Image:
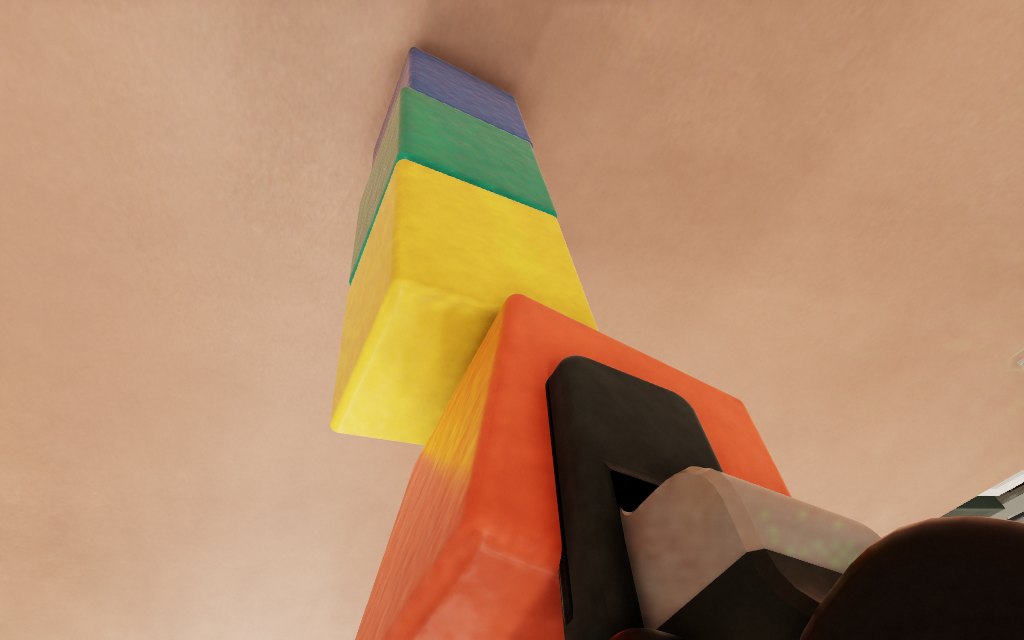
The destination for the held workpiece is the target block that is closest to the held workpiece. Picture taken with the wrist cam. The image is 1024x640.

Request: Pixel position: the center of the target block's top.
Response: x=461, y=390
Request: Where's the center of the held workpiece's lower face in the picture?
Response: x=567, y=433
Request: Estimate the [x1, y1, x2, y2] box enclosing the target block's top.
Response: [328, 285, 605, 460]
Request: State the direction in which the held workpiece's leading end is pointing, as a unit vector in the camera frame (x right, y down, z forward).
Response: [0.08, -0.48, 0.87]
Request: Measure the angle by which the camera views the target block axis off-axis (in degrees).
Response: 52.1
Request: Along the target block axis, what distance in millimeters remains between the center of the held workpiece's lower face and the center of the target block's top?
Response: 16.2 mm
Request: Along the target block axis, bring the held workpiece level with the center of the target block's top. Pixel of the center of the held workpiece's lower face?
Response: x=552, y=373
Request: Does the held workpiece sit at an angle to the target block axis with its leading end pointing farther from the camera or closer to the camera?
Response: farther
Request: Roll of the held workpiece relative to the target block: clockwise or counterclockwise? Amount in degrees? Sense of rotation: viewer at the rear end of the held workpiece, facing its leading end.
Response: 0.4 deg counterclockwise
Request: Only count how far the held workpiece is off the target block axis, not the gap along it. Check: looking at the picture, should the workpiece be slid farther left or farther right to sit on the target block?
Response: Farther left
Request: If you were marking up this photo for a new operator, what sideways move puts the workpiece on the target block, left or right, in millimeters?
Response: Left, 21.4 mm
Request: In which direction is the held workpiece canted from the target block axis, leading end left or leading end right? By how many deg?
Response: 10.7 deg right
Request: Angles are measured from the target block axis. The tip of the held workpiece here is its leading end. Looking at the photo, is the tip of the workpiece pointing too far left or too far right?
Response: It's pointing too far right.
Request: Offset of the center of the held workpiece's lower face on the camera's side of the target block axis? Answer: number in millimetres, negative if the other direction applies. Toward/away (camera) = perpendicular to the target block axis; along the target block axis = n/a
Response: 0.5
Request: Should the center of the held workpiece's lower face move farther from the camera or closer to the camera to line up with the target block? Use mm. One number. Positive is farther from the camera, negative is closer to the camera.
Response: 0.5
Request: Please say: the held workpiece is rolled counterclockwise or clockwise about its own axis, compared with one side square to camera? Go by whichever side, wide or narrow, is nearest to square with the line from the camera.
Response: clockwise
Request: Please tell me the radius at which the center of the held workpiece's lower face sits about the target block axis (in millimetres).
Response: 21.4
